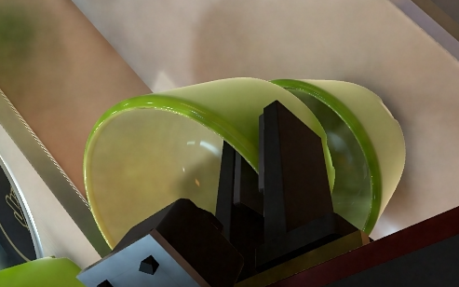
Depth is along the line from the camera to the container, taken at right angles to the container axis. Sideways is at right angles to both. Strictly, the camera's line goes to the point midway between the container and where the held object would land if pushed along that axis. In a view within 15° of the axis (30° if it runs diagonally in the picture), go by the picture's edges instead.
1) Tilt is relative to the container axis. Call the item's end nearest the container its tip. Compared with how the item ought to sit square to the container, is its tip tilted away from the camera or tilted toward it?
Away from the camera
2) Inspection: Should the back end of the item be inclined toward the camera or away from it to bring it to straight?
The back end should be inclined 4° away from the camera.
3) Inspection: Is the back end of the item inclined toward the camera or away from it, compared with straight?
The back end is inclined 4° toward the camera.
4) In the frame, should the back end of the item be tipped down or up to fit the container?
up
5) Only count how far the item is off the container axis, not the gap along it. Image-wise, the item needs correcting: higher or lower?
Lower
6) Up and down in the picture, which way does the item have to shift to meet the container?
Down
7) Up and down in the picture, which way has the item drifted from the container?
Up
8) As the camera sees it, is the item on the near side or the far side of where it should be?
the far side
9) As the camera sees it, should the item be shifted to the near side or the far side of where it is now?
the near side
